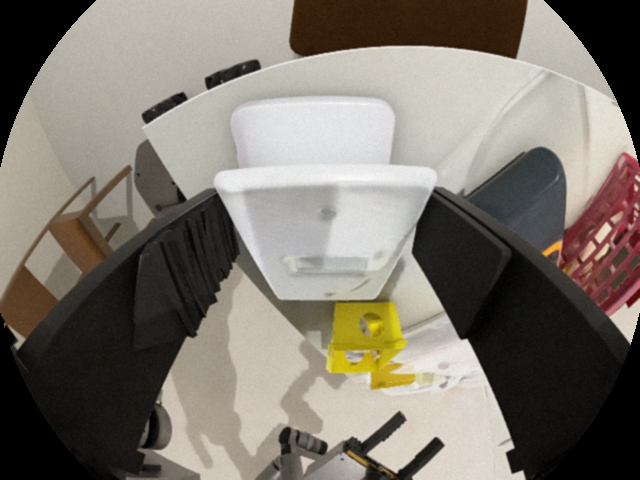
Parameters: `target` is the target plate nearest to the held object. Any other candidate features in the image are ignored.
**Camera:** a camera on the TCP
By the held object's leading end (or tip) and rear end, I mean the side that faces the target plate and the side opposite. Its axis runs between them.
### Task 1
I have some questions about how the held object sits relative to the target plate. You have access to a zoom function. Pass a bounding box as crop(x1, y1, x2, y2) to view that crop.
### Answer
crop(190, 0, 540, 350)
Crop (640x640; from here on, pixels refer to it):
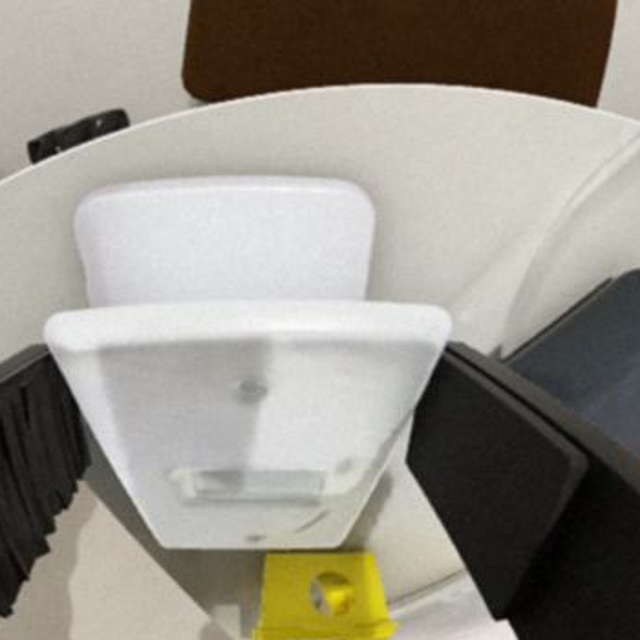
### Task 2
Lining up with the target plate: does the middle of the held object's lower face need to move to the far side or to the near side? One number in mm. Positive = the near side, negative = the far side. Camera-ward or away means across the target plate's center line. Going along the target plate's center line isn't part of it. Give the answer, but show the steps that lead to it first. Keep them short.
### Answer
Leading end at (250, 467), target plate at (228, 397)
Gap along the axis ≈ 16.7 mm
Pushed straight on, it lands at (250, 424)
Its miss has a component of 26.9 px to the far side
Scale that way ≈ 2.64 px/mm
Offset = 26.9 / 2.64 = 10.2 mm
=> 10.2
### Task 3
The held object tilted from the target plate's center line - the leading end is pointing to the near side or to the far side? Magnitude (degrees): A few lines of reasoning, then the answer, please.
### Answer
If it were straight, the held object would be seen about 49° from end-on
It's seen about 61° from end-on
Its rear end leans 61 - 49 = 12° to the far side, so its leading end points to the near side
=> 12° to the near side
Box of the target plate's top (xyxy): [65, 190, 381, 514]
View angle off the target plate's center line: 40°
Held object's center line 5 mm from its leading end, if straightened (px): (250, 482)
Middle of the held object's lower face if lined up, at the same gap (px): (226, 440)
